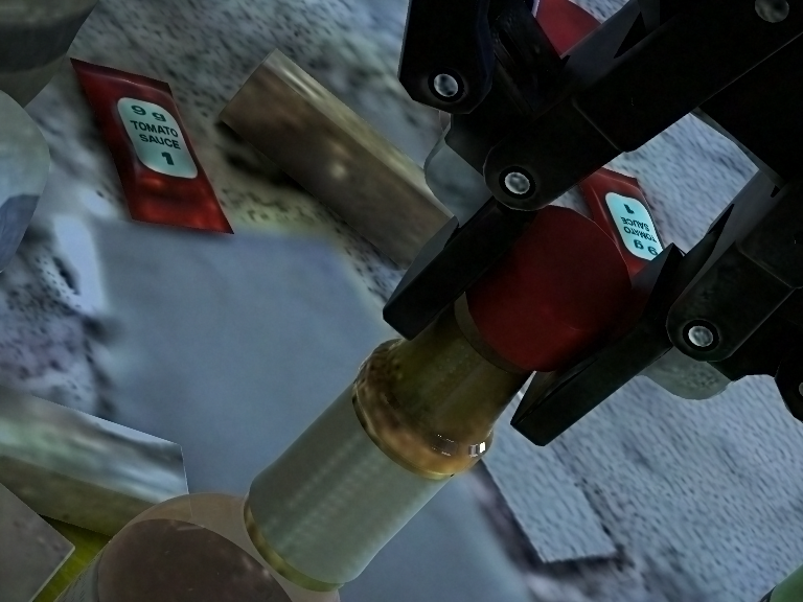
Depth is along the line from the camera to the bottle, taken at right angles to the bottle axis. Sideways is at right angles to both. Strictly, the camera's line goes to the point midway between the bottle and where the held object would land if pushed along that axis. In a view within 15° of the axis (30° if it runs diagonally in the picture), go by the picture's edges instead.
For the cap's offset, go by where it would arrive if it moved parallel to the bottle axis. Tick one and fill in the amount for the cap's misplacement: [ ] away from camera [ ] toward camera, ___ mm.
Toward camera, 1.8 mm

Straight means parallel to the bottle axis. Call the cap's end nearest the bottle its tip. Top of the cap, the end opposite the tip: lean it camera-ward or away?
Away

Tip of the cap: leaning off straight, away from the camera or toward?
Away
